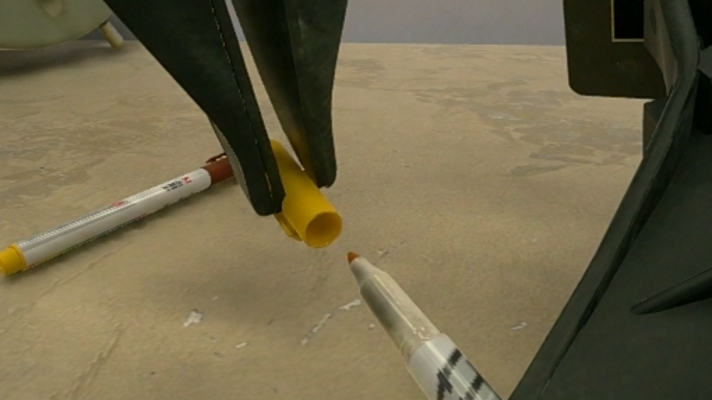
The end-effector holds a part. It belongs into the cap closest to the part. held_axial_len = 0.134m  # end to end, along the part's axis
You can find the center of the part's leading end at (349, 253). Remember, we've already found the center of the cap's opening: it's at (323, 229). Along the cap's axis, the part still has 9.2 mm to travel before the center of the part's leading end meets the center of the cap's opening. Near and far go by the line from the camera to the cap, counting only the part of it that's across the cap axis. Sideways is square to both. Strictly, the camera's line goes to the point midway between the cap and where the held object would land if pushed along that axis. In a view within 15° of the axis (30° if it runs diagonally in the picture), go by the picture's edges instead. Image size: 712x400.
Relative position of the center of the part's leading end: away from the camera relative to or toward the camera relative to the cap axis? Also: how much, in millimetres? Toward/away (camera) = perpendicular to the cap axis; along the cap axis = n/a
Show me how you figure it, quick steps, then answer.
Leading end at (349, 253), cap at (323, 229)
Gap along the axis ≈ 9.2 mm
Pushed straight in, it lands at (332, 232)
Its miss has a component of 7.9 px away from the camera
Scale that way ≈ 3.02 px/mm
Offset = 7.9 / 3.02 = 2.6 mm
Answer: 2.6 mm away
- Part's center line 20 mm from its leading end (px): (391, 307)
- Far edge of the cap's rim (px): (331, 240)
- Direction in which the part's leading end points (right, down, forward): [-0.40, -0.46, 0.79]
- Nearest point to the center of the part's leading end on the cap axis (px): (339, 250)
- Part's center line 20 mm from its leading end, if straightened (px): (391, 307)
